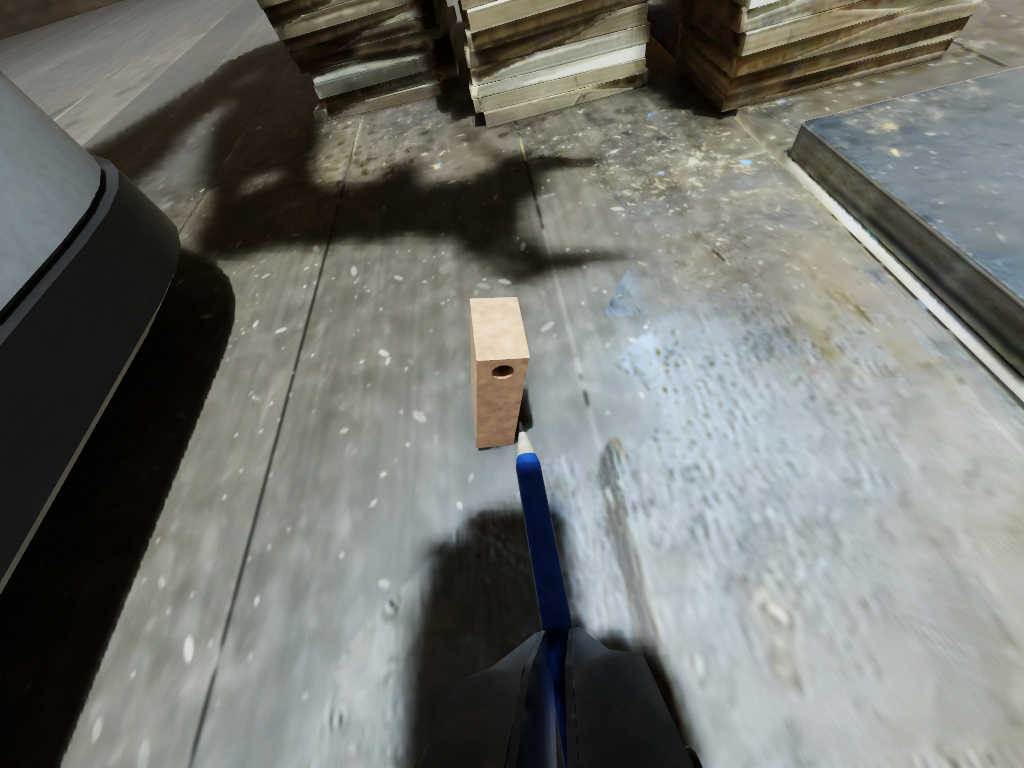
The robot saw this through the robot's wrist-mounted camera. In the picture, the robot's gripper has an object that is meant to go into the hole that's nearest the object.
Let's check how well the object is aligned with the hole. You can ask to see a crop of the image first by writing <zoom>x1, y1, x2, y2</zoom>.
<zoom>370, 270, 620, 520</zoom>
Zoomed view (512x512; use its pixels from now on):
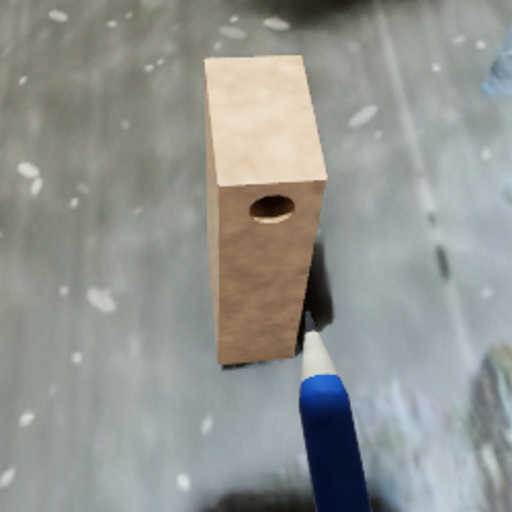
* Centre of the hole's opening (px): (272, 209)
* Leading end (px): (307, 311)
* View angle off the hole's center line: 54°
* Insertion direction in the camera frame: [-0.14, -0.82, 0.55]
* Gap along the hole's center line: 24.1 mm
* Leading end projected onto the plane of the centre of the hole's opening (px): (286, 191)
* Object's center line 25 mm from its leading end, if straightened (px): (334, 468)
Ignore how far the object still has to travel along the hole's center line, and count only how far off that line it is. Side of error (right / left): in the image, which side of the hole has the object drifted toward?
Right
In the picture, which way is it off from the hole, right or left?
right
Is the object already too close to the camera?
Yes
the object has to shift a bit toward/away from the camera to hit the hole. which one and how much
away, 4.7 mm
